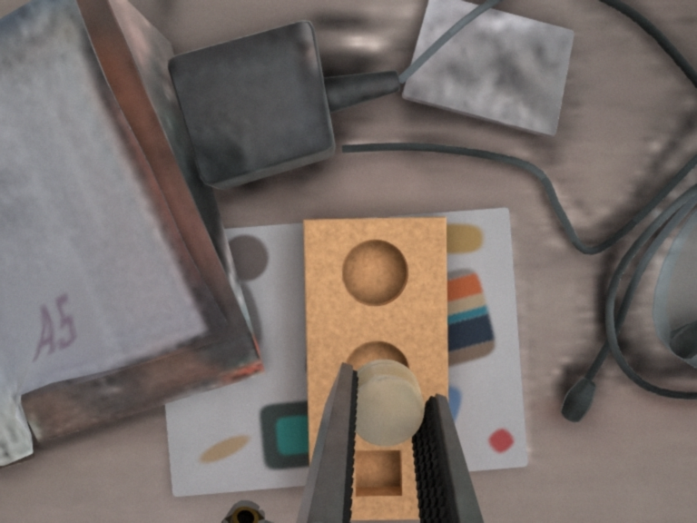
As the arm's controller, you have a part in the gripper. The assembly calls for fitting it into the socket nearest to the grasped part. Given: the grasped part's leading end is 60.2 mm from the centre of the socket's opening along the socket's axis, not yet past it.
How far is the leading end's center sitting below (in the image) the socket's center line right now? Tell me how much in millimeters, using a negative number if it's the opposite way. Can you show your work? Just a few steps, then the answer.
Leading end at x=382, y=393, socket at x=376, y=373
Gap along the axis ≈ 60.2 mm
Pushed straight in, it lands at x=376, y=359
Its miss has a component of 14.5 px toward the top of the picture
Scale that way ≈ 1.88 px/mm
Offset = 14.5 / 1.88 = 7.7 mm
Final answer: -7.7
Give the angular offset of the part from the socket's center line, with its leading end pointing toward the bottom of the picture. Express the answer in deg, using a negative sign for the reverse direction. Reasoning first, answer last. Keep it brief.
Leading end at x=382, y=393
10 mm back along its center line: x=385, y=404
If it were straight, that would be at x=384, y=401
The difference has a component of 3.2 px toward the bottom of the picture
At about 2.54 px/mm, that's 3.2 / 2.54 = 1.3 mm
Its tail end leans asin(1.3 / 10) = 7° that way, so its leading end points toward the top of the picture
Final answer: -7
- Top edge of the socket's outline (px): x=376, y=340
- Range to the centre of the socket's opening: 27.7 cm
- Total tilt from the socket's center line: 8°
